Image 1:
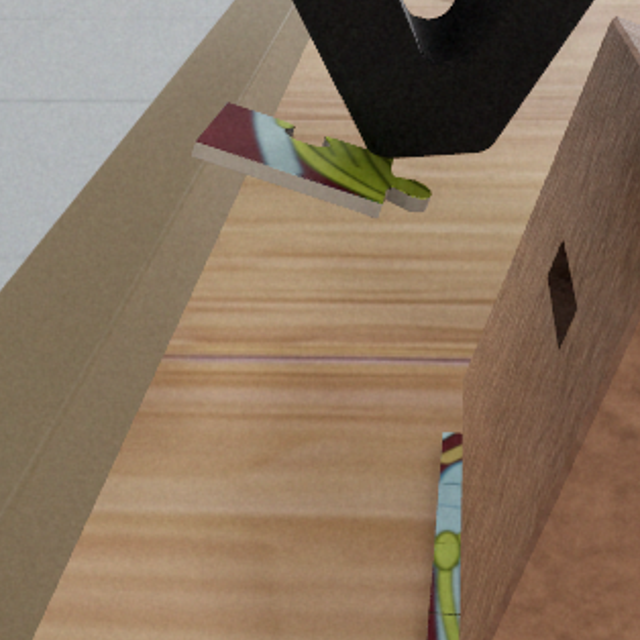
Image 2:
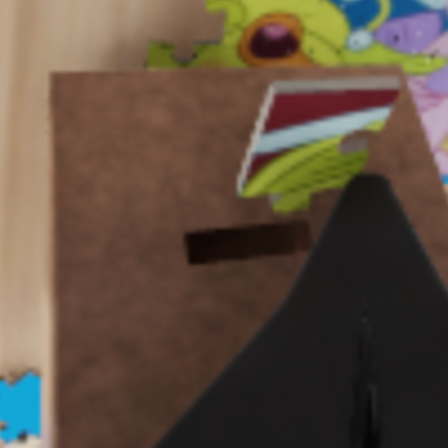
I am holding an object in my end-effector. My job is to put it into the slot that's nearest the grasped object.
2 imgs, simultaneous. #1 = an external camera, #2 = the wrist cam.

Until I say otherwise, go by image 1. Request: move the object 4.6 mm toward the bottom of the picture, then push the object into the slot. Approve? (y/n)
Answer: Yes. It's already straight, so go ahead.
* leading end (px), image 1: (429, 201)
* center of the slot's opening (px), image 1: (561, 291)
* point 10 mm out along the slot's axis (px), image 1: (475, 261)
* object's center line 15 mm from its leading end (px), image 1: (298, 157)
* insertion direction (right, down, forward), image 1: [0.94, 0.33, 0.04]
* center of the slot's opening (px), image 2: (250, 241)
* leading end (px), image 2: (287, 206)
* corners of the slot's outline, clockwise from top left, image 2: (184, 232), (307, 219), (314, 250), (188, 266)
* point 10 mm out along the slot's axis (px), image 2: (264, 204)
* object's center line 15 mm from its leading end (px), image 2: (316, 138)
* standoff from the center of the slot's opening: 17.1 mm
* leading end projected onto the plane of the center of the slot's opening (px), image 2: (261, 270)
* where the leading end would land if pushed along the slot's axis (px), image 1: (576, 251)
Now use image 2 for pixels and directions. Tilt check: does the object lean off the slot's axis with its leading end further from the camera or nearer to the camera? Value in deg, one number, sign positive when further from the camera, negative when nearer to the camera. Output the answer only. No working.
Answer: -1
